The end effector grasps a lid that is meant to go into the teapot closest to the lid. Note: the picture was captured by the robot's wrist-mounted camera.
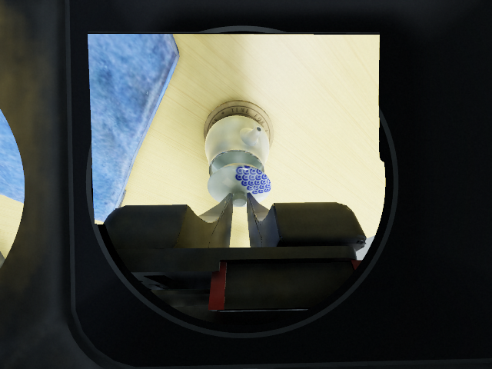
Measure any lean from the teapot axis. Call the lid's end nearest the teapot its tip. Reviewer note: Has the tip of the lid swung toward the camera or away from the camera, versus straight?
The tip has swung 5° toward the camera.
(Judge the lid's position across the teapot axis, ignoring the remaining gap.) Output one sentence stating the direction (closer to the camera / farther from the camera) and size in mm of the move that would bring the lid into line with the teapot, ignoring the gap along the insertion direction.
Move it 3.5 mm farther from the camera.
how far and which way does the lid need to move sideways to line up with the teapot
3.1 mm left
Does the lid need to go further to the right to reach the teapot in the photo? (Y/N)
N
